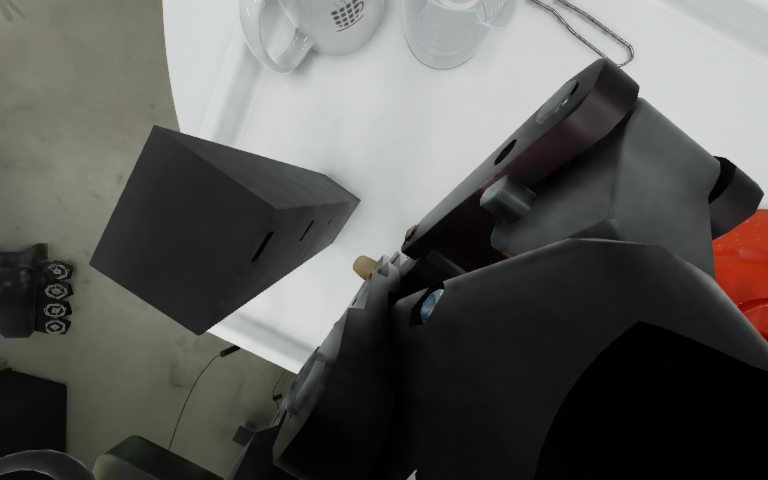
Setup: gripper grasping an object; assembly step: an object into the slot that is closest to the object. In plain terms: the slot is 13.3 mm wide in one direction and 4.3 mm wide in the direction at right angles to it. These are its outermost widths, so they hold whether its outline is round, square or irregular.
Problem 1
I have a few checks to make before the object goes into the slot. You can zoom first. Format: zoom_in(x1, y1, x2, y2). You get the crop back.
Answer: zoom_in(250, 170, 370, 290)
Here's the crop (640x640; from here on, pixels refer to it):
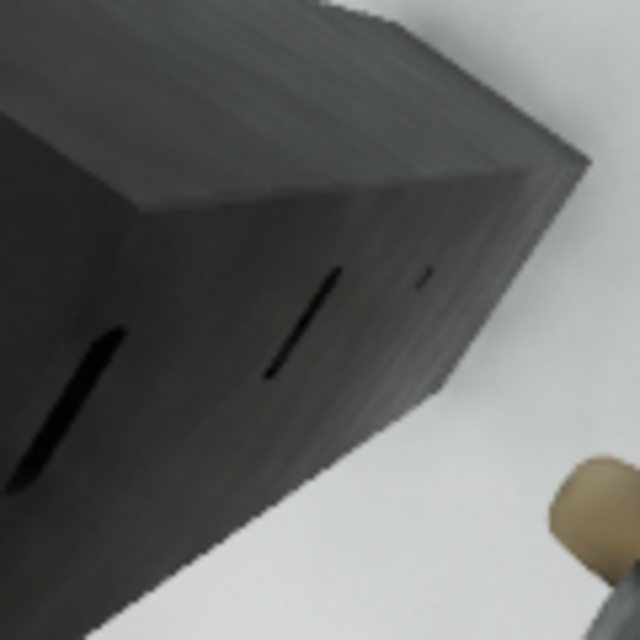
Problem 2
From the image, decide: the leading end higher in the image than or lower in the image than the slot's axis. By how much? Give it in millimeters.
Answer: 2 mm higher
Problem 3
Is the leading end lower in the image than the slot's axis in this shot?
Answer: No
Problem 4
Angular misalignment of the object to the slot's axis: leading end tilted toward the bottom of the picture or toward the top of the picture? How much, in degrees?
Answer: 0.8° up
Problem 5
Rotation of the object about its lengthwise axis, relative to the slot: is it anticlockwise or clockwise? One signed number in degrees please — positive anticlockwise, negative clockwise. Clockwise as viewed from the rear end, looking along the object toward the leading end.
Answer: -15.6
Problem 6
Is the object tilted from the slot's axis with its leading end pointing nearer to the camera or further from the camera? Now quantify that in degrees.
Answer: 1.2° nearer
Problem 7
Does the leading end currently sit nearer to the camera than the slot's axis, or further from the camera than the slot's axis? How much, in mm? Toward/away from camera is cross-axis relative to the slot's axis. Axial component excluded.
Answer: Unclear from this view: probably between 4 mm nearer and 6 mm further. I'd look again from closer, or from another side.
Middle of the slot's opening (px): (303, 323)
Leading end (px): (562, 482)
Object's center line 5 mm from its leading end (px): (606, 513)
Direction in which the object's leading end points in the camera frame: [-0.81, -0.58, -0.06]
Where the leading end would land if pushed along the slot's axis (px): (309, 308)
